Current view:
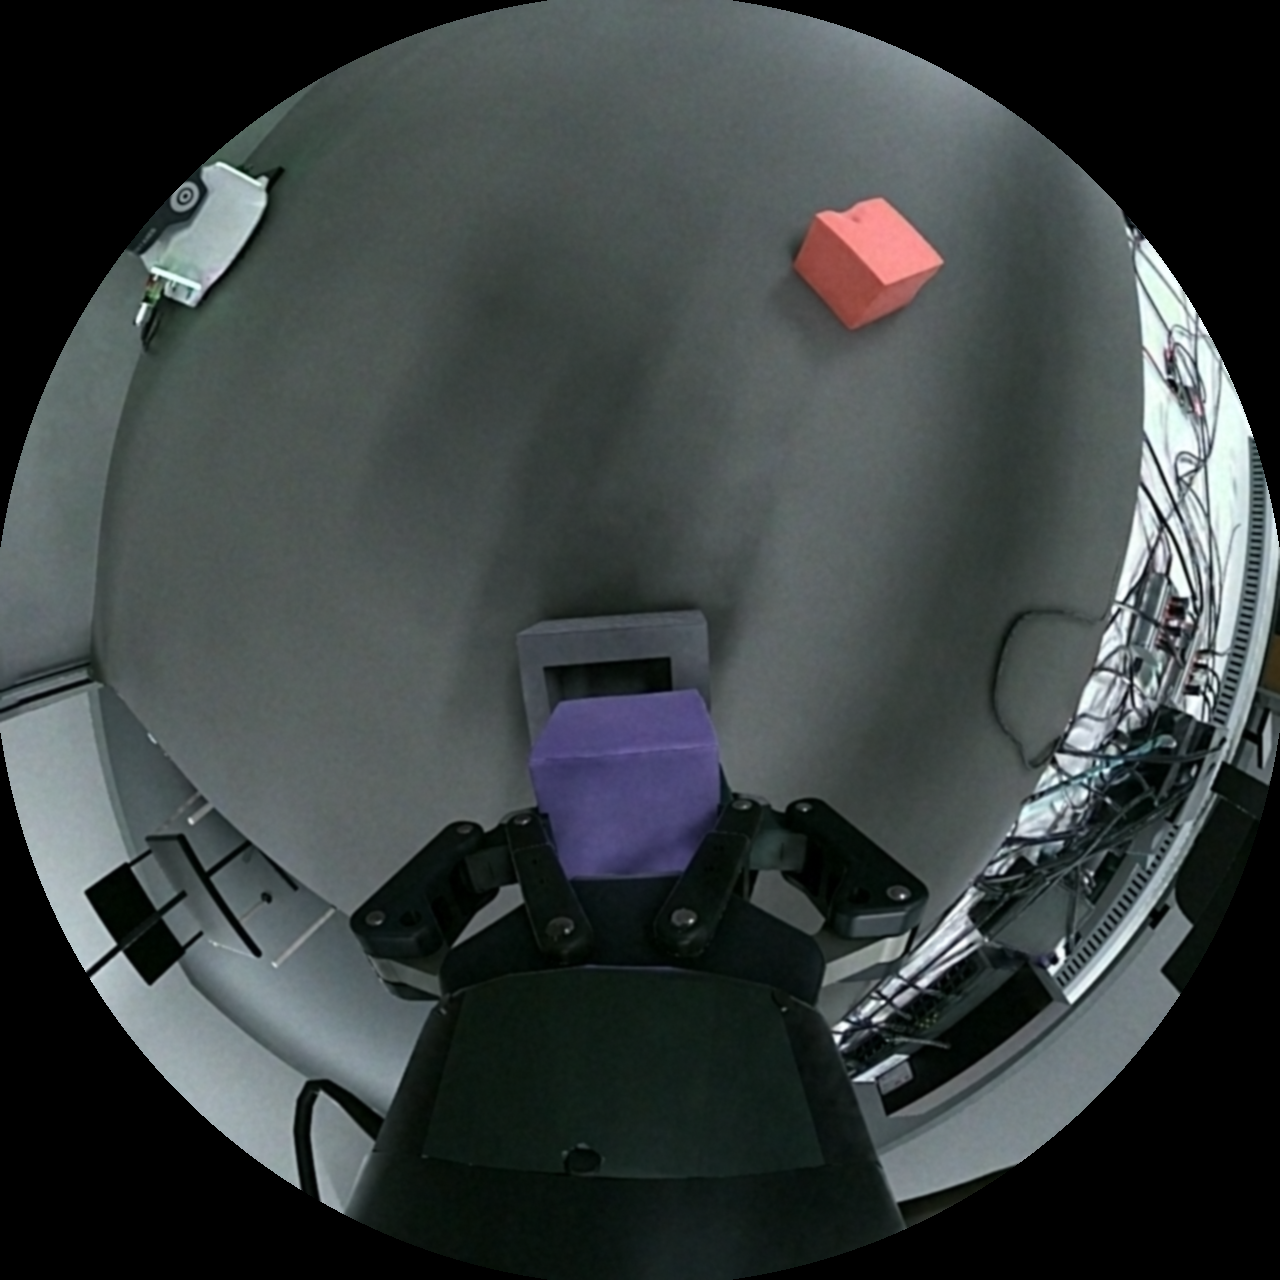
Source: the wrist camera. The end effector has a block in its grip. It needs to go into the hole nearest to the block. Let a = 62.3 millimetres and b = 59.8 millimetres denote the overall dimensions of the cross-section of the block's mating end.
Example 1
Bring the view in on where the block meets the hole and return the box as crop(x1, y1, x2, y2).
crop(420, 590, 760, 930)
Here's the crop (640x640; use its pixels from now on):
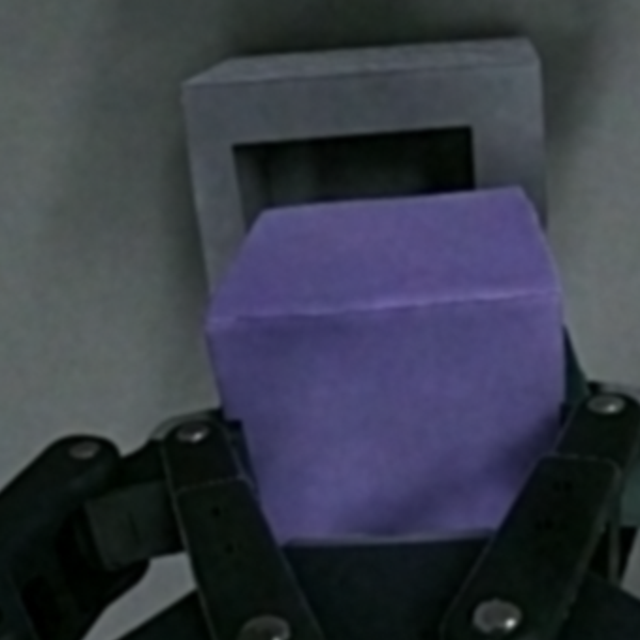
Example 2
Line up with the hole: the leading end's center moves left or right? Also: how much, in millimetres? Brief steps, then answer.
Leading end at (400, 307), hole at (361, 245)
Gap along the axis ≈ 22.4 mm
Pushed straight in, it lands at (407, 272)
Its miss has a component of 51.0 px right
Scale that way ≈ 3.72 px/mm
Offset = 51.0 / 3.72 = 13.7 mm
Answer: 13.7 mm left
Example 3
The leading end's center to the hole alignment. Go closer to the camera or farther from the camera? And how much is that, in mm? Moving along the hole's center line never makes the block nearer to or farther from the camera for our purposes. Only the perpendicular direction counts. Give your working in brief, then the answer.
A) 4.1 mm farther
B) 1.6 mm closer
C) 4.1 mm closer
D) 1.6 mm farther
Leading end at (400, 307), hole at (361, 245)
Gap along the axis ≈ 22.4 mm
Pushed straight in, it lands at (407, 272)
Its miss has a component of 14.1 px farther from the camera
Scale that way ≈ 3.4 px/mm
Offset = 14.1 / 3.4 = 4.1 mm
Answer: C
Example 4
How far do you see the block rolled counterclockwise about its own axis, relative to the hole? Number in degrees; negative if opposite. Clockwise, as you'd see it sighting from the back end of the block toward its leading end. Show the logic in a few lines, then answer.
Across its leading end, its midline runs from (277, 314) to (523, 296)
Matched to the hole, that would run from (277, 314) to (523, 296)
So it's rolled about 0°
Answer: 0
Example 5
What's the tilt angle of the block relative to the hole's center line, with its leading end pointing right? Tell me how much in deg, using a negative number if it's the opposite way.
-5
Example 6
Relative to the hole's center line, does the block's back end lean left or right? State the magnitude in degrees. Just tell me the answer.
5° right
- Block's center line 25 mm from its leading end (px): (400, 357)
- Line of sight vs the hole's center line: 22°
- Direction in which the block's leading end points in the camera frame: [-0.02, -0.20, 0.98]
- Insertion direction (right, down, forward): [0.07, -0.19, 0.98]
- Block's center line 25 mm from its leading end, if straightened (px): (390, 355)
